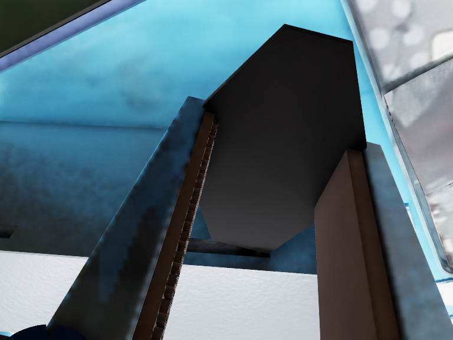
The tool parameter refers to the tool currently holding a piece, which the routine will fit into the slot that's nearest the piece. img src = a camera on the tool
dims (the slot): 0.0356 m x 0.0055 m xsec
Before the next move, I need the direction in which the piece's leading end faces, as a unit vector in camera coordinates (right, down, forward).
[-0.18, 0.68, 0.72]
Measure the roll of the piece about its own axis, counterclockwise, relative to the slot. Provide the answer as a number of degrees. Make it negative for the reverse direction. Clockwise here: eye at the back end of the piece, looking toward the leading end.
-2
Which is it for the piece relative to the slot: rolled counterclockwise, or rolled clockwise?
Clockwise
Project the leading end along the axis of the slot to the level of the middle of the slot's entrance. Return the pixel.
[240, 252]
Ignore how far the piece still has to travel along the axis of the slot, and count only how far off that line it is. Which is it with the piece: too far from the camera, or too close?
Too close to the camera, 2.5 mm.
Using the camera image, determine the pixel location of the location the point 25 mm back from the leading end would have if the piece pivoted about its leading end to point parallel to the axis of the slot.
[241, 169]
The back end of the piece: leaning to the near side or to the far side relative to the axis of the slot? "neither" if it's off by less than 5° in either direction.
Near side
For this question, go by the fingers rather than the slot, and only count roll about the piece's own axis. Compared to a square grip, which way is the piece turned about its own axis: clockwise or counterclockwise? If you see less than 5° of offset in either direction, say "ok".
ok
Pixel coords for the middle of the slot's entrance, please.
[207, 246]
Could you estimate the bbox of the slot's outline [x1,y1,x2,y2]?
[143, 235, 271, 257]
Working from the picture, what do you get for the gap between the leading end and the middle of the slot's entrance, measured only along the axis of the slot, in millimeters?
2.9 mm
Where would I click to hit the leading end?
[240, 244]
